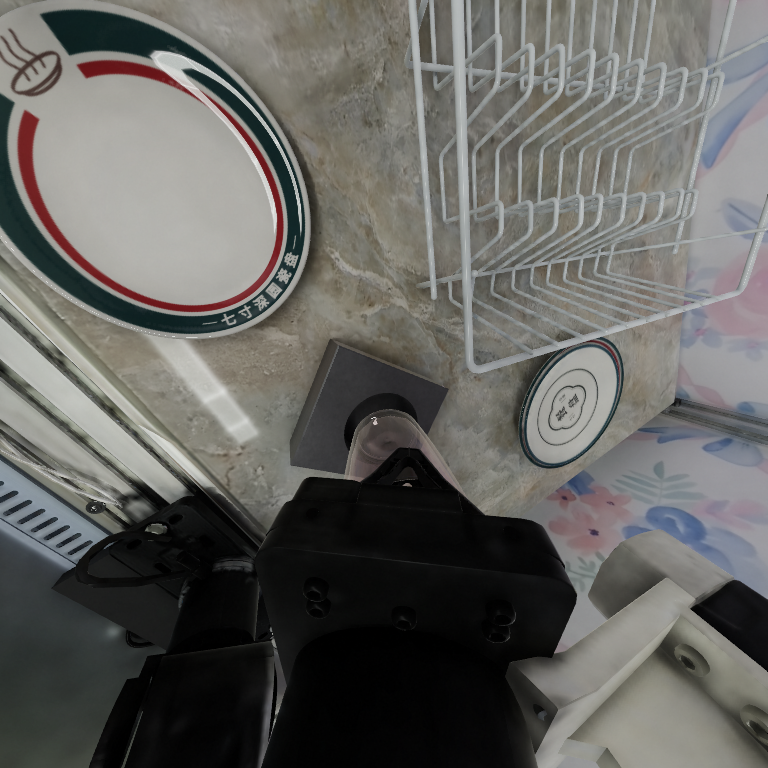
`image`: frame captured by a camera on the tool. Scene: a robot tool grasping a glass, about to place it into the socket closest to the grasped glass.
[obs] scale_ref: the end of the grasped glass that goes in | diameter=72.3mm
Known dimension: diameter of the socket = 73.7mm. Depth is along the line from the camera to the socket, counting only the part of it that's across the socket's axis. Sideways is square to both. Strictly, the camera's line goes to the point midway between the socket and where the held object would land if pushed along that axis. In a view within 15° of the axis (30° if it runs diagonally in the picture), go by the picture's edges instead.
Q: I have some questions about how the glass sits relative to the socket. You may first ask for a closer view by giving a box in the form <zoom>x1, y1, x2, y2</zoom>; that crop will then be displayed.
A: <zoom>310, 360, 460, 510</zoom>
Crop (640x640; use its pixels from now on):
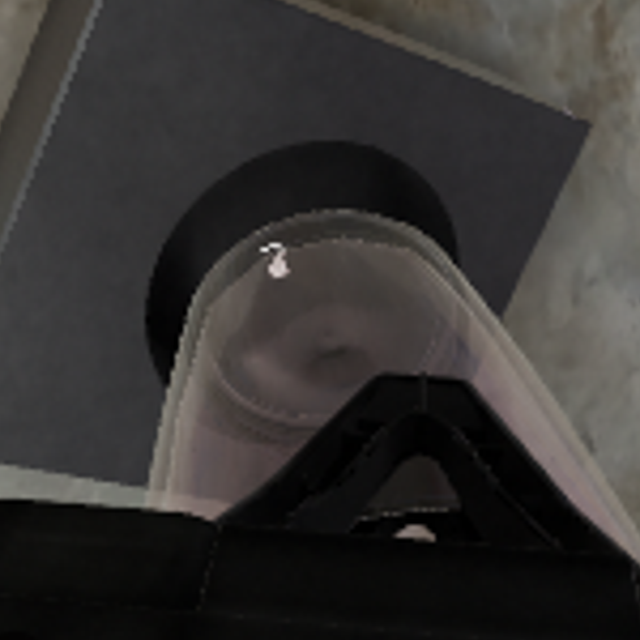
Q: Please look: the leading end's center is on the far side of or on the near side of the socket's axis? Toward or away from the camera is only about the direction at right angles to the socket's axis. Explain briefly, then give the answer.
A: Leading end at (327,327), socket at (309,298)
Gap along the axis ≈ 7.6 mm
Pushed straight in, it lands at (315,311)
Its miss has a component of 14.0 px to the far side
Scale that way ≈ 3.77 px/mm
Offset = 14.0 / 3.77 = 3.7 mm
=> Far side
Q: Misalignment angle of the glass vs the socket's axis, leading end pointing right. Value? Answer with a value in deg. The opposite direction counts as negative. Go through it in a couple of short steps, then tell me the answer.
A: Leading end at (327,327)
50 mm back along its center line: (364,502)
If it were straight, that would be at (427,459)
The difference has a component of 76.7 px left
At about 5.71 px/mm, that's 76.7 / 5.71 = 13.4 mm
Its tail end leans asin(13.4 / 50) = 16° that way, so its leading end points right
=> +16
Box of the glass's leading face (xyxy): [186, 207, 465, 434]
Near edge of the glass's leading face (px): (252,229)
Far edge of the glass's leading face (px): (394,414)
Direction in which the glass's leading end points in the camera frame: [-0.12, -0.44, 0.89]
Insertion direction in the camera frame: [-0.34, -0.28, 0.90]
